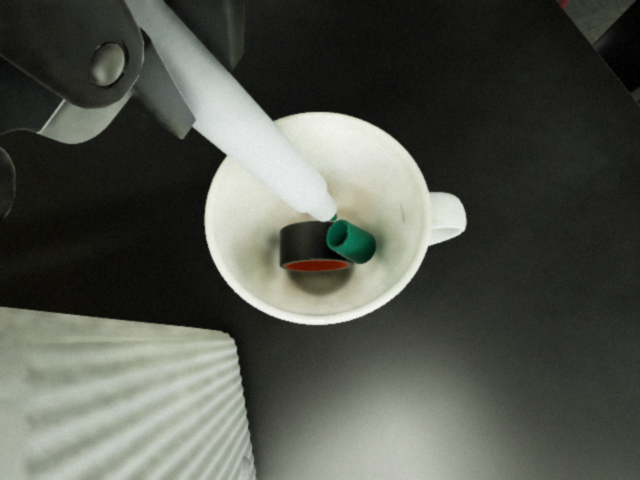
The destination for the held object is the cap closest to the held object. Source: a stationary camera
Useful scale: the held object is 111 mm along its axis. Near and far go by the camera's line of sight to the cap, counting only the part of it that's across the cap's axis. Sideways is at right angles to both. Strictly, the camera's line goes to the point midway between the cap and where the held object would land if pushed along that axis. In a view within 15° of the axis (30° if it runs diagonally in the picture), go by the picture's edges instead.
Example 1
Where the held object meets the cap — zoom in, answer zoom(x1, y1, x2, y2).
zoom(220, 140, 390, 310)
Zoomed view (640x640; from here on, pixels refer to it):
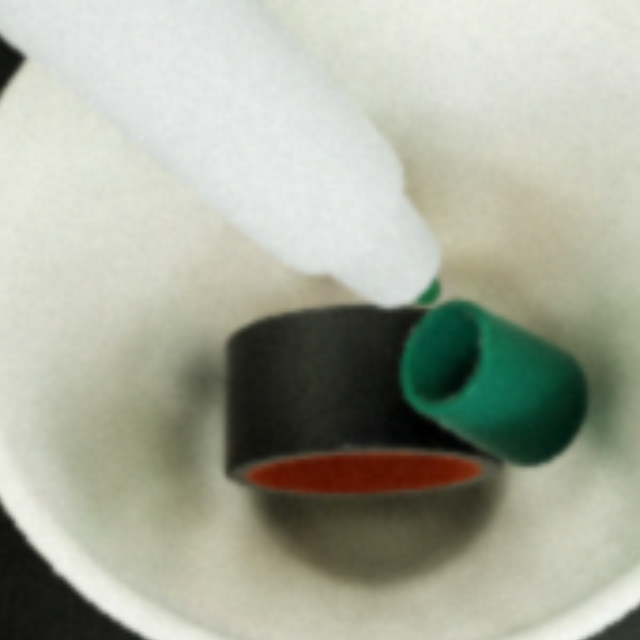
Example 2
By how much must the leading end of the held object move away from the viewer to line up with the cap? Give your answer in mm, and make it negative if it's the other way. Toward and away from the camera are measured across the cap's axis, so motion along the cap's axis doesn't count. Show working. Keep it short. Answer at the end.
Leading end at [430, 295], cap at [442, 355]
Gap along the axis ≈ 9.8 mm
Pushed straight in, it lands at [477, 325]
Its miss has a component of 14.1 px toward the viewer
Scale that way ≈ 5.19 px/mm
Offset = 14.1 / 5.19 = 2.7 mm
Answer: +2.7
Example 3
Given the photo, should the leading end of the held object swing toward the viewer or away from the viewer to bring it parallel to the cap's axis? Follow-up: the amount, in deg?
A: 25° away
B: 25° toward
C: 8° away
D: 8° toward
D
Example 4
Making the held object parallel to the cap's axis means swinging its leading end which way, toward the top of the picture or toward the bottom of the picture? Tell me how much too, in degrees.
up, 7°
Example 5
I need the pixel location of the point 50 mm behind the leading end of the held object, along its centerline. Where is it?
[159, 35]
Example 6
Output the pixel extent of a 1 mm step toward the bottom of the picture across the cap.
7.4
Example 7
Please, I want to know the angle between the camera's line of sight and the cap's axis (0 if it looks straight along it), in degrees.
47°
